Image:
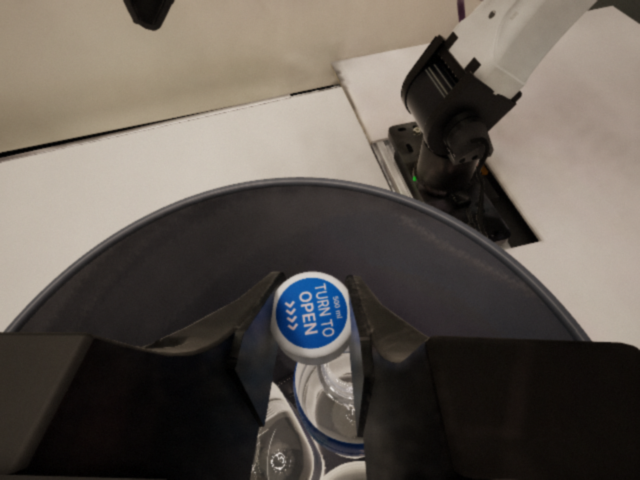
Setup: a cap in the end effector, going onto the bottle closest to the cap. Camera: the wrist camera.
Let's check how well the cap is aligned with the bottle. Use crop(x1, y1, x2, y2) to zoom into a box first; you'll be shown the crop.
crop(190, 210, 450, 470)
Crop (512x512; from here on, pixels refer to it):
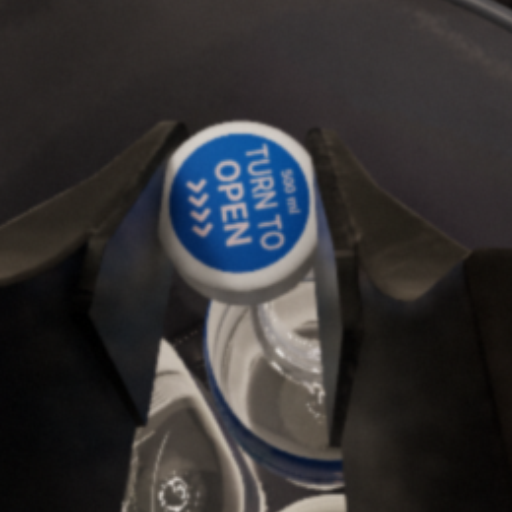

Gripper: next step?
Swing the cap's upper end 7 deg further from the camera, pivoting on its lower end. Shift the cap 13.4 mm to the right and 10.9 mm nearer to the camera. Then push it straight on.

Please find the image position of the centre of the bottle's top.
[322, 283]

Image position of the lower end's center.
[244, 221]

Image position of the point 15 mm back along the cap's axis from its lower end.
[239, 202]

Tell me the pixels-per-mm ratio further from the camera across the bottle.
5.1

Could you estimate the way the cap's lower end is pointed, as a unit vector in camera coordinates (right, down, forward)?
[0.04, 0.43, 0.90]

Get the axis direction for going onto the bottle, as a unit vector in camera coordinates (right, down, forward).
[0.08, 0.53, 0.84]

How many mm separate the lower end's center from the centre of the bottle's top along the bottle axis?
Can't tell exactly from nearly end-on: probably 9 to 25 mm. A look from the side would help.

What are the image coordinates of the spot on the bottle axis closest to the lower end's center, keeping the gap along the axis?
[322, 267]

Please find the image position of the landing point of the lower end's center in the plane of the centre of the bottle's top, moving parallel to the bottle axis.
[249, 240]
